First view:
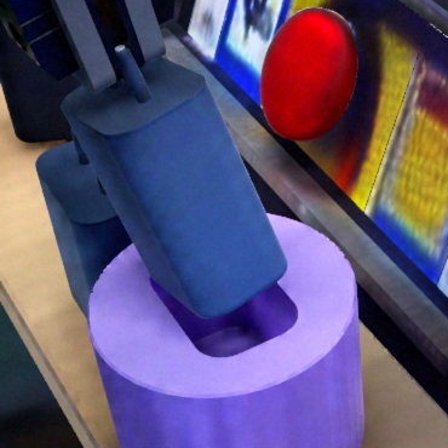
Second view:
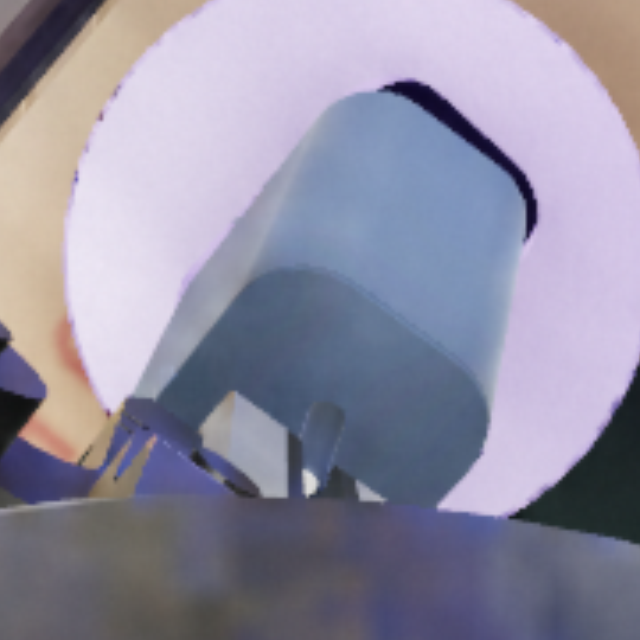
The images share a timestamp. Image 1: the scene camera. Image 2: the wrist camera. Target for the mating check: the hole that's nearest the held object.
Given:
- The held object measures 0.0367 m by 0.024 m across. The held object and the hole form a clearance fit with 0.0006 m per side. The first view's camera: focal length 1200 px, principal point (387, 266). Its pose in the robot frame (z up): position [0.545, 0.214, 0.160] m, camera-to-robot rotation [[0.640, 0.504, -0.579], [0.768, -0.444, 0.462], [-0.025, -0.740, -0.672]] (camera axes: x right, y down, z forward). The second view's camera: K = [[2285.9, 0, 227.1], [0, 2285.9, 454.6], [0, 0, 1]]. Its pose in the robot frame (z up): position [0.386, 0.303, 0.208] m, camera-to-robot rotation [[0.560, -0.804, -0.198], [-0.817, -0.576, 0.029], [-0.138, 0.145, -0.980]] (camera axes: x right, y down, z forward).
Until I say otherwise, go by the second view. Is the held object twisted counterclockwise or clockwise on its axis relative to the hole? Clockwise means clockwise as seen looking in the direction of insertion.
Counterclockwise

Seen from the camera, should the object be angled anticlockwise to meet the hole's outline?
No

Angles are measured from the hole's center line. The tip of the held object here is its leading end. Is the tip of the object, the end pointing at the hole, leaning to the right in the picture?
Yes

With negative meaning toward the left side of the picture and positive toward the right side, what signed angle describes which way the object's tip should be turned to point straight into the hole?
-3°

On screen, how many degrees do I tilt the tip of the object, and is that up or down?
18°, down

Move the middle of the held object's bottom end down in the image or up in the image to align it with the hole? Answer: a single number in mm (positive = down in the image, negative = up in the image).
0.3

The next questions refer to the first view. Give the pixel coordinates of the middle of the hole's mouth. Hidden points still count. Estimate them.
(222, 295)

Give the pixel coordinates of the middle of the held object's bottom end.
(219, 272)

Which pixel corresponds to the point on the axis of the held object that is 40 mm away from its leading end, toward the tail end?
(146, 123)

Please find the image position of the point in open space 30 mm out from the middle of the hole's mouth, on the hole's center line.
(206, 194)

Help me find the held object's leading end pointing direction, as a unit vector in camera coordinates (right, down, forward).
[0.31, 0.79, 0.53]

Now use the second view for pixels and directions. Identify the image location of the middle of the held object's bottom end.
(349, 266)

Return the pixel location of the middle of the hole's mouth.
(354, 264)

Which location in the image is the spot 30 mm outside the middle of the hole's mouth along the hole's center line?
(326, 285)

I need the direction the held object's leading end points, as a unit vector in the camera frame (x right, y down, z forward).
[0.18, -0.45, 0.88]

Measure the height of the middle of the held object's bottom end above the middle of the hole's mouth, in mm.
7.4 mm

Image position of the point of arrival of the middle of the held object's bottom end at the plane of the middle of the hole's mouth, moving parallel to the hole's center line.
(355, 261)

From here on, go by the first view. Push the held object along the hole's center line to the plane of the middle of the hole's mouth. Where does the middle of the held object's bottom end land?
(223, 295)
